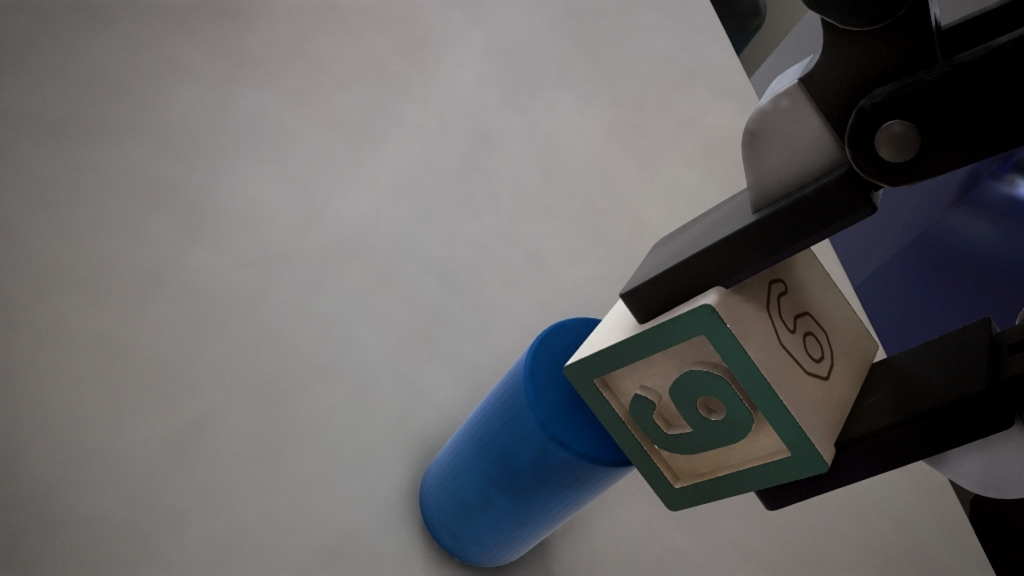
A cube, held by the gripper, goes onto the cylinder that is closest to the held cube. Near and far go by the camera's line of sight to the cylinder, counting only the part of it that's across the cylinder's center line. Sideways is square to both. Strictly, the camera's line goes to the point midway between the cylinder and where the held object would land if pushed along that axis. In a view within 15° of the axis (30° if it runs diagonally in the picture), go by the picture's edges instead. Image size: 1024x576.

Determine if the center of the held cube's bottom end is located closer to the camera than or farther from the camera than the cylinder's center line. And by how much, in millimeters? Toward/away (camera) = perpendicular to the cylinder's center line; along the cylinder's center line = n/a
Farther, 2.1 mm

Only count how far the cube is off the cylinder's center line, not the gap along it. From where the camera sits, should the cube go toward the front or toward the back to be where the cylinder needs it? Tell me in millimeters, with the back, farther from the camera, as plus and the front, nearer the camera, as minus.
-2.1 mm

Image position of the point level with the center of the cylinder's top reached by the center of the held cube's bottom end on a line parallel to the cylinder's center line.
x=632, y=404

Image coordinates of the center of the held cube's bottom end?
x=653, y=386

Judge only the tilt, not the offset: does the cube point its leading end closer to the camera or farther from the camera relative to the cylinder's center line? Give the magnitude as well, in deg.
Closer, 9°

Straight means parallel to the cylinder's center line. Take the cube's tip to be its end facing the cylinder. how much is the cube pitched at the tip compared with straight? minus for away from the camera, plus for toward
+9°

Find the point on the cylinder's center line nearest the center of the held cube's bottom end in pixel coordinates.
x=623, y=367

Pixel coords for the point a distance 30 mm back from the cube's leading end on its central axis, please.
x=803, y=329

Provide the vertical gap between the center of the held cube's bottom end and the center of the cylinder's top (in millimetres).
7.5 mm

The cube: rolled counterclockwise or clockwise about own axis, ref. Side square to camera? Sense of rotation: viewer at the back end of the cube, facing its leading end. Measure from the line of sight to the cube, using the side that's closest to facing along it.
Counterclockwise

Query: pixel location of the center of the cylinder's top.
x=603, y=386

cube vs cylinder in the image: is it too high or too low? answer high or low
low

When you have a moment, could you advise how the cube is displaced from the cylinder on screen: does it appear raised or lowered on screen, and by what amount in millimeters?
Lowered, 5.6 mm

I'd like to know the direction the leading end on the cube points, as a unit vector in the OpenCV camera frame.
[-0.63, 0.35, 0.70]

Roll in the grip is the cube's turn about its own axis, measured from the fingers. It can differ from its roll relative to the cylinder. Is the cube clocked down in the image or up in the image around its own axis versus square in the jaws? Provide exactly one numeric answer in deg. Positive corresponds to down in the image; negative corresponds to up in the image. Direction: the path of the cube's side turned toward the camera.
+2

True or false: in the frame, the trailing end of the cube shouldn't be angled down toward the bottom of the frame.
True

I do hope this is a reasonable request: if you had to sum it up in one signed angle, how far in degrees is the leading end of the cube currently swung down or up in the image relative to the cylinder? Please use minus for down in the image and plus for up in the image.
+15°

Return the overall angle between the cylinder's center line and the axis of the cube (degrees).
18°
